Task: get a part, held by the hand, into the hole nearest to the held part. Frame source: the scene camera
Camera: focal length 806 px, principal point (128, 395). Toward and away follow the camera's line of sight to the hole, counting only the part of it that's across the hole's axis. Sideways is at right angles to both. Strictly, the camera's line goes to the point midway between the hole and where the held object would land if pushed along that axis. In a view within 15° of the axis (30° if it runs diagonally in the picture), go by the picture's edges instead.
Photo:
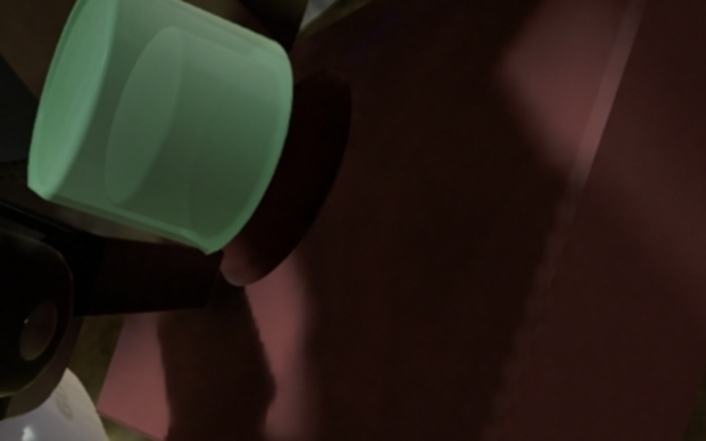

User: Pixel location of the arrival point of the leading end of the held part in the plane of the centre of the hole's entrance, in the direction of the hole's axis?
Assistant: (280, 174)
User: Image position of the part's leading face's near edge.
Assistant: (277, 171)
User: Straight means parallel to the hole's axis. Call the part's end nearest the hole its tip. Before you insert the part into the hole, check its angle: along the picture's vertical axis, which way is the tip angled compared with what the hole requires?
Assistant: Up
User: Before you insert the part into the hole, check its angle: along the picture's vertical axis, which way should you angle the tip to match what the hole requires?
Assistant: Down
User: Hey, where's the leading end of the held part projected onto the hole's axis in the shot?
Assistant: (229, 157)
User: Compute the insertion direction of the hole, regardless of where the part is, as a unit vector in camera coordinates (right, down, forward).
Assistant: [0.89, 0.30, 0.34]
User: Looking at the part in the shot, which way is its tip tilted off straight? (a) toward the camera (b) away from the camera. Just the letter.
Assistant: b
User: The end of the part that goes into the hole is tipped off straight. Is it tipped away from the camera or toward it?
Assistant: away
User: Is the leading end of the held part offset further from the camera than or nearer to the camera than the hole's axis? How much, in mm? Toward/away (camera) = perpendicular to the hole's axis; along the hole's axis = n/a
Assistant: 0.2 mm nearer
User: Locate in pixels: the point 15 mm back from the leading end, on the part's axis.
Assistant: (112, 107)
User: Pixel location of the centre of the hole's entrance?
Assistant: (277, 179)
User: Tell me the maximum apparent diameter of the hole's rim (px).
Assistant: 236
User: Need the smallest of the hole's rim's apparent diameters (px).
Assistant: 93
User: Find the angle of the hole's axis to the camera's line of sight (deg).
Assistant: 66
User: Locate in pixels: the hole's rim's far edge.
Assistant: (240, 162)
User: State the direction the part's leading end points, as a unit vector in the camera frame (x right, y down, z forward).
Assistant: [0.91, 0.20, 0.37]
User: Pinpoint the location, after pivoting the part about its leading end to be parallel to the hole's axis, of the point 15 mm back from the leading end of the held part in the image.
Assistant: (114, 96)
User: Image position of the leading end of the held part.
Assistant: (232, 152)
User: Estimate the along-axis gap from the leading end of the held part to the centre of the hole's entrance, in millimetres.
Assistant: 6.6
